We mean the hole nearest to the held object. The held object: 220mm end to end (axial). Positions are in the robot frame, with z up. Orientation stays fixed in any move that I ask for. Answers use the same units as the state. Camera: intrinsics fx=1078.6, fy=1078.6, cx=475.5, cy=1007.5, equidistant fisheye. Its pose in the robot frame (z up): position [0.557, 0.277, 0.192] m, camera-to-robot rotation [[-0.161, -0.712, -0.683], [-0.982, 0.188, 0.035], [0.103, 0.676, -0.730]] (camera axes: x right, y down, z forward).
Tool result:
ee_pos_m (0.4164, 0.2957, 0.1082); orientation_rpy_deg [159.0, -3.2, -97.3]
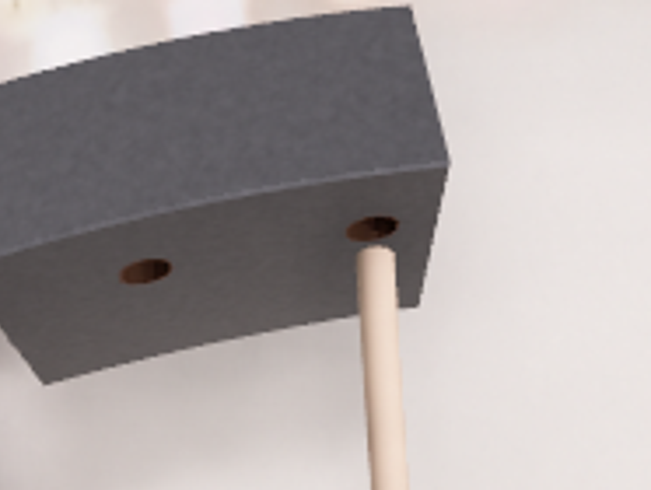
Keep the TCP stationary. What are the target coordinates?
(0.4164, 0.2957, 0.1082)

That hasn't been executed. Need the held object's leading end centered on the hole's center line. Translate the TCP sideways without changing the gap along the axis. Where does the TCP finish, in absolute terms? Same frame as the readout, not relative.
(0.4163, 0.2954, 0.1081)
